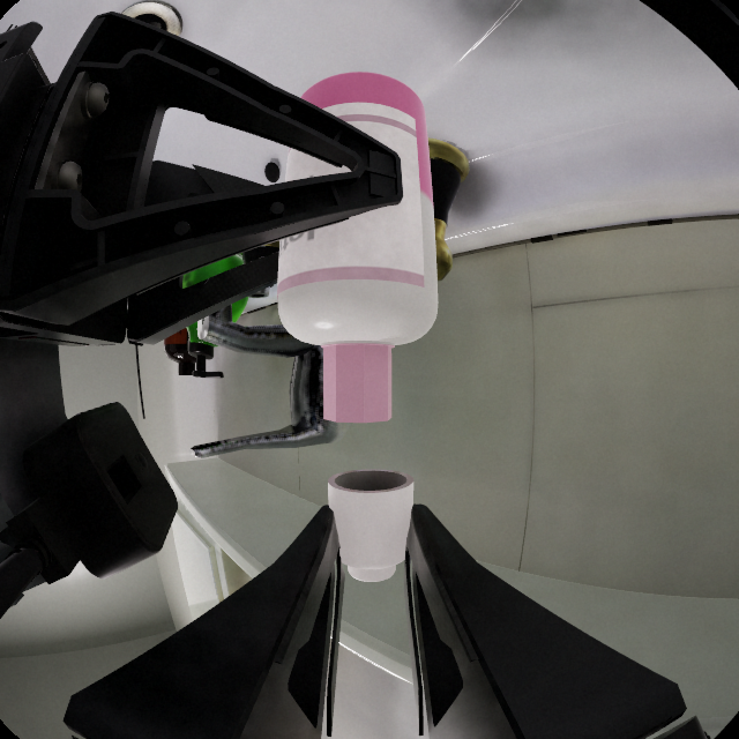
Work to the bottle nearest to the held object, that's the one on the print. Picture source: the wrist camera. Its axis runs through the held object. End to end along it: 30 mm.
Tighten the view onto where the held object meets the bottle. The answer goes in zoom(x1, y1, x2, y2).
zoom(270, 380, 540, 650)
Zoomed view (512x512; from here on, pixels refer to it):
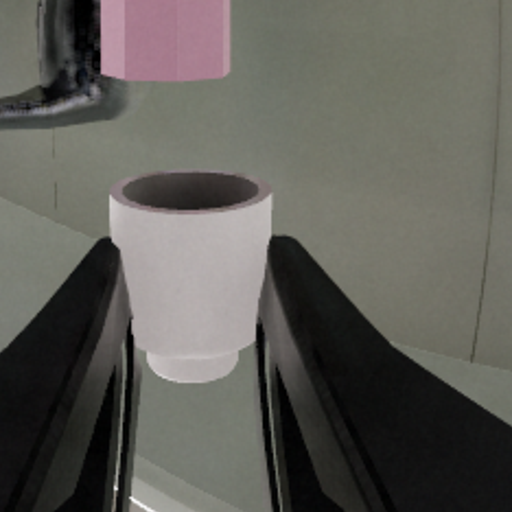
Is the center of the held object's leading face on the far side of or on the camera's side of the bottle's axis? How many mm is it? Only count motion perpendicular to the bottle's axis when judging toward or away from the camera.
Can't tell exactly from this view: somewhere between 10.0 mm to the camera's side and 2.0 mm to the far side. I'd look again from closer, or from another side.
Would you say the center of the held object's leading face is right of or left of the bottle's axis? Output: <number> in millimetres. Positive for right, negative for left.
3.2
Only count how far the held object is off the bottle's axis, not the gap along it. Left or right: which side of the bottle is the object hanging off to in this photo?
right
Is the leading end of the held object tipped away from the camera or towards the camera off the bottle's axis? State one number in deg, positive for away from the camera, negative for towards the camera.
1
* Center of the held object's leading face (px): (190,189)
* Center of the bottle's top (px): (167,73)
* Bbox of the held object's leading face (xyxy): [109, 169, 271, 214]
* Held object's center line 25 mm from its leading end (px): (192,338)
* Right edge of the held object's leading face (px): (271,186)
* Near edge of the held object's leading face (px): (192,214)
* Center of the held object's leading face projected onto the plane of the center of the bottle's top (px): (189,73)
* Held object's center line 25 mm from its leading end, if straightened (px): (191,337)
